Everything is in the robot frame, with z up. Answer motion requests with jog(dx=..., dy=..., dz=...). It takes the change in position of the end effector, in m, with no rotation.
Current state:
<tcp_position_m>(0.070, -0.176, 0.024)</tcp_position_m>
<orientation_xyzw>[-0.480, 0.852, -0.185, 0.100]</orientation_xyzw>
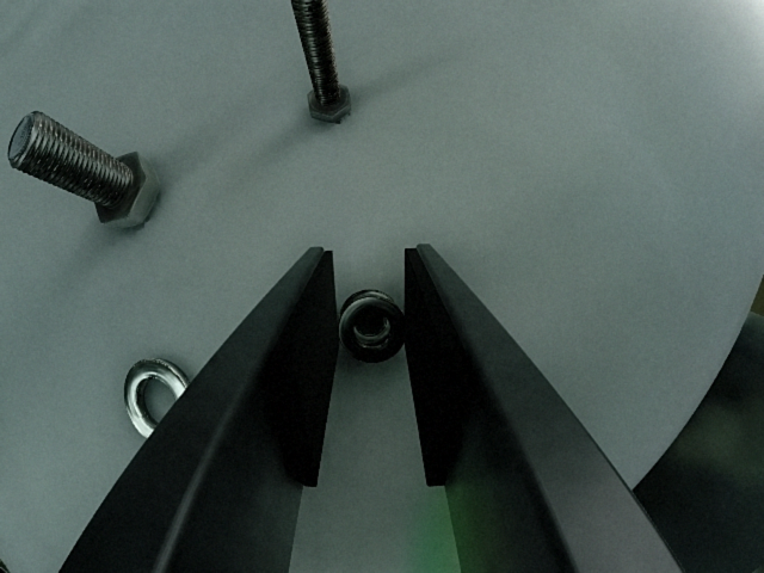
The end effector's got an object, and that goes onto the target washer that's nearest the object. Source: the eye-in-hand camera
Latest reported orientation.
[-0.480, 0.852, -0.185, 0.100]
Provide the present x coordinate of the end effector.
0.070 m
